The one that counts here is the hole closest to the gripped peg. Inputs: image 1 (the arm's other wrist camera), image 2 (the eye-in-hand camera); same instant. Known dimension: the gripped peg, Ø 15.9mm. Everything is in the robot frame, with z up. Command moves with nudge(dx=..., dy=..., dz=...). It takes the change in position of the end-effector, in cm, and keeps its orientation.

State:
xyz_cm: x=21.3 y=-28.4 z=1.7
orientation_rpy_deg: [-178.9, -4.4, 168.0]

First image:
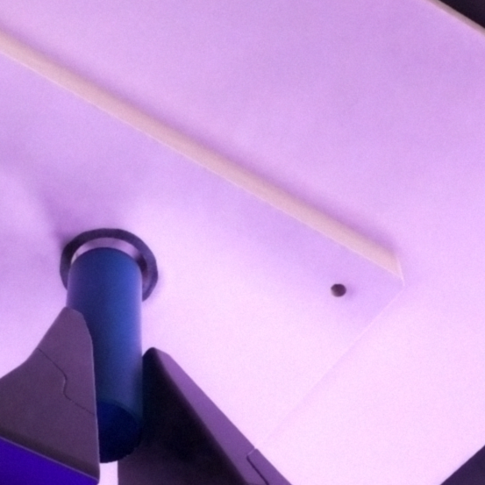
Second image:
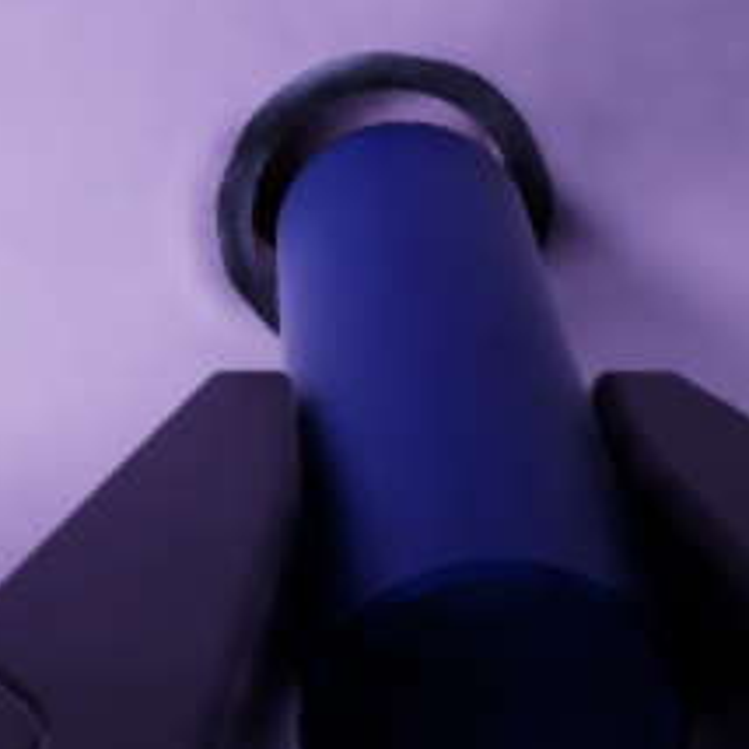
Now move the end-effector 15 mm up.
nudge(dx=0.0, dy=0.0, dz=1.5)
